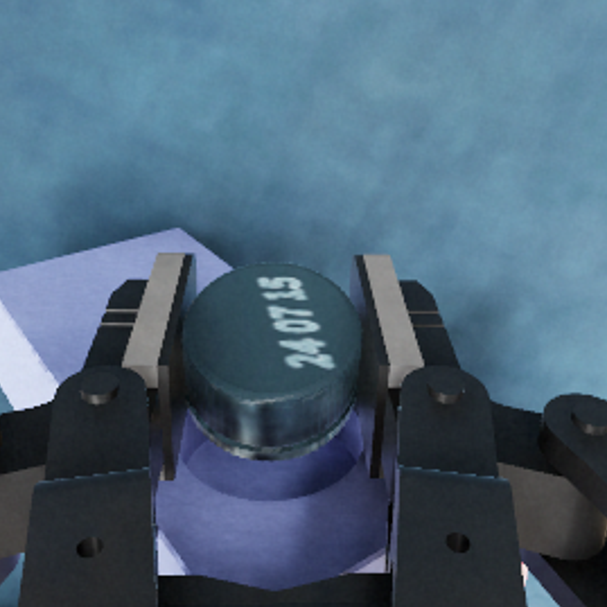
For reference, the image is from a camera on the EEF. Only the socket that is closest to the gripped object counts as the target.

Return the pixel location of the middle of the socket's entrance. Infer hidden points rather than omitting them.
(271,433)

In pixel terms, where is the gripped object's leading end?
(271,383)

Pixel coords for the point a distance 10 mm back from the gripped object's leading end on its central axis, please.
(273,351)

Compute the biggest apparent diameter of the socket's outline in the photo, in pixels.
186 px

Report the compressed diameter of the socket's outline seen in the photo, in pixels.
122 px

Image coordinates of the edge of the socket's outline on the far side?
(272,377)

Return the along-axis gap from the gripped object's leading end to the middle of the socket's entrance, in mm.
10.1 mm

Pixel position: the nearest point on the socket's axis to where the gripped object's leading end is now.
(272,388)

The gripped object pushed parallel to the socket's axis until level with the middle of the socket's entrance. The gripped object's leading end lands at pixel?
(271,427)

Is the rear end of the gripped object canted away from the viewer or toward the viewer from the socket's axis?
Toward

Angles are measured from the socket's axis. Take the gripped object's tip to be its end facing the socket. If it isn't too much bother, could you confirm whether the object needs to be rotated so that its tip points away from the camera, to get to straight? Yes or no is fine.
No

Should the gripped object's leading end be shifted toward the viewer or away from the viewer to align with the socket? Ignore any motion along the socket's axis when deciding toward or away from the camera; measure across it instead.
Toward

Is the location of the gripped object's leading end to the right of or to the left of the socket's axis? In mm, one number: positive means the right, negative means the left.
-0.2
